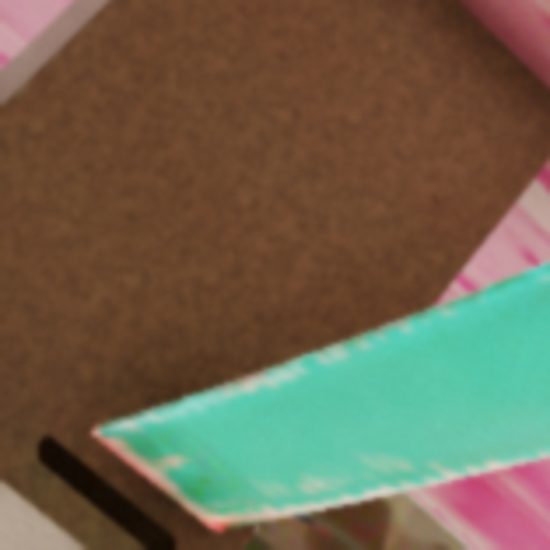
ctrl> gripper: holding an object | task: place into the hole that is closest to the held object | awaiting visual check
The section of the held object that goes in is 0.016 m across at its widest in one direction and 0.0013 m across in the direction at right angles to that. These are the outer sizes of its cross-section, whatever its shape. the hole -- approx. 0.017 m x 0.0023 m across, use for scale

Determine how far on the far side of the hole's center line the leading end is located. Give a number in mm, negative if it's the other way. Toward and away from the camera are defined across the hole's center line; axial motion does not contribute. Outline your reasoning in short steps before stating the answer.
Leading end at x=156, y=479, hole at x=108, y=499
Gap along the axis ≈ 2.5 mm
Pushed straight in, it lands at x=147, y=481
Its miss has a component of 40.8 px away from the camera
Scale that way ≈ 10.99 px/mm
Offset = 40.8 / 10.99 = 3.7 mm
Final answer: 3.7

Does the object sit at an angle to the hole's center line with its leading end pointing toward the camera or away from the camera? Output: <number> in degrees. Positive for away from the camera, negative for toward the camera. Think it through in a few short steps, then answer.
Leading end at x=156, y=479
50 mm back along its center line: x=361, y=401
If it were straight, that would be at x=381, y=438
The difference has a component of 14.8 px toward the camera
At about 12.23 px/mm, that's 14.8 / 12.23 = 1.2 mm
Its back end leans asin(1.2 / 50) = 1° that way, so its leading end points away from the camera
Final answer: 1

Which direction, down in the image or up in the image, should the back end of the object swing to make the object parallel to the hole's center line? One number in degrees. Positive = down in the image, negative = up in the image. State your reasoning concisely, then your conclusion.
Leading end at x=156, y=479
50 mm back along its center line: x=361, y=401
If it were straight, that would be at x=381, y=438
The difference has a component of 40.2 px up in the image
At about 12.83 px/mm, that's 40.2 / 12.83 = 3.1 mm
Its back end leans asin(3.1 / 50) = 4° that way, so its leading end points down in the image
Final answer: 4
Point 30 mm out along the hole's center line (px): x=228, y=479
